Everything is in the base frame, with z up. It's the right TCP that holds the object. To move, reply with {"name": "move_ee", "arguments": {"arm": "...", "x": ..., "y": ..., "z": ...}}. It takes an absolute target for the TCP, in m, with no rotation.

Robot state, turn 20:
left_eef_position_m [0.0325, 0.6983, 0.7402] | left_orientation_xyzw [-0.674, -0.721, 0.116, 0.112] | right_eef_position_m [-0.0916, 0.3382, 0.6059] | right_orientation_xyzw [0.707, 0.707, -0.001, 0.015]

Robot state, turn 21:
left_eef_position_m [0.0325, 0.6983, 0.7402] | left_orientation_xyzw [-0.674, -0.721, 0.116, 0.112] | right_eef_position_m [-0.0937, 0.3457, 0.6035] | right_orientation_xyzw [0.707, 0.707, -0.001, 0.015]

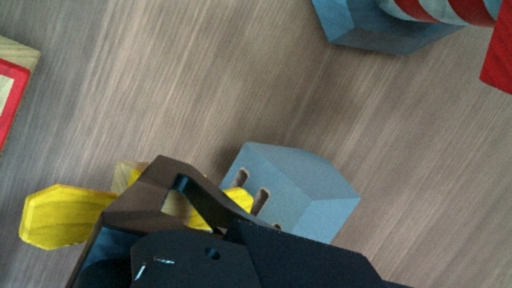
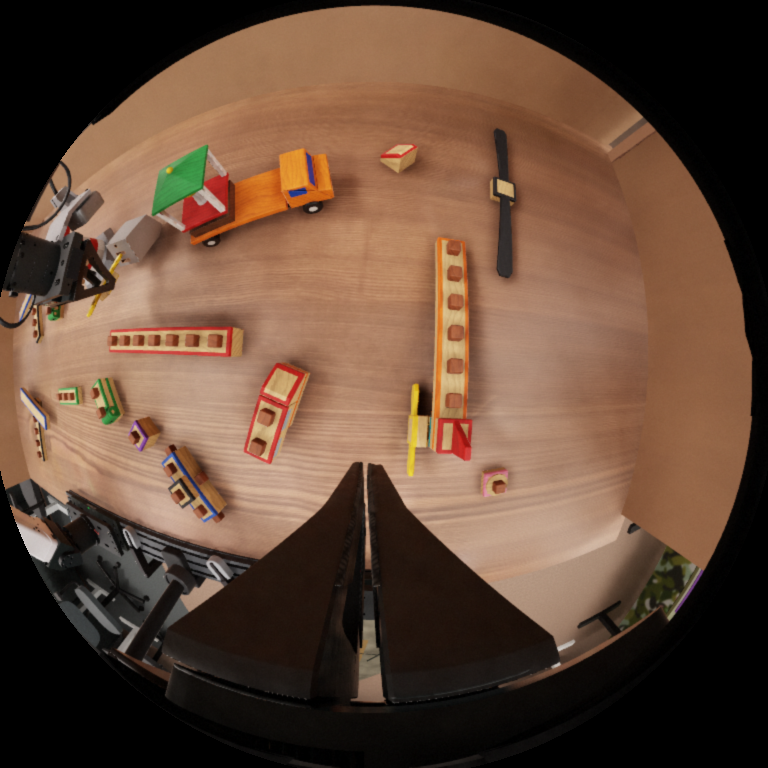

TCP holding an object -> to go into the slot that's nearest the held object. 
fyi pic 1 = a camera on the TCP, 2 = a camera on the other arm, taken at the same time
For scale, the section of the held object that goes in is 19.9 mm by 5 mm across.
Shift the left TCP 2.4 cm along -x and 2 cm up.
{"name": "move_ee", "arguments": {"arm": "left", "x": 0.0085, "y": 0.6983, "z": 0.7602}}
